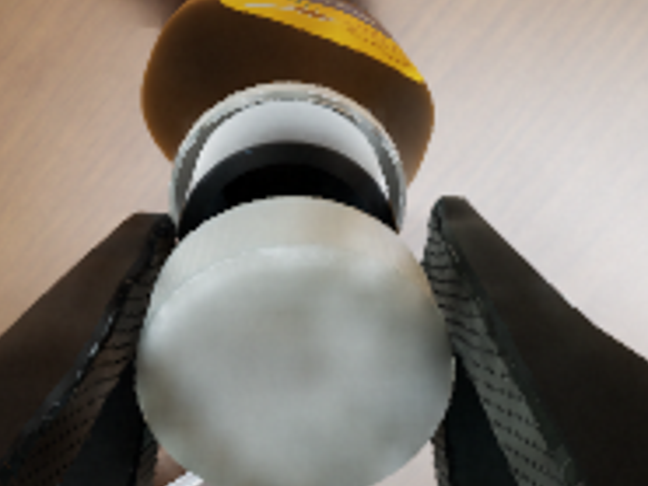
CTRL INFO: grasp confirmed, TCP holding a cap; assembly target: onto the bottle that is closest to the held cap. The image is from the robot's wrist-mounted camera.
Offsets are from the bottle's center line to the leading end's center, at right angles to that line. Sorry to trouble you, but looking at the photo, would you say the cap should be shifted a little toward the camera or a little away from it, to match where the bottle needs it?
toward
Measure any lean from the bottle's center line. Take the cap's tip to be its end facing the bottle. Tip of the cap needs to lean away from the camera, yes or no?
No
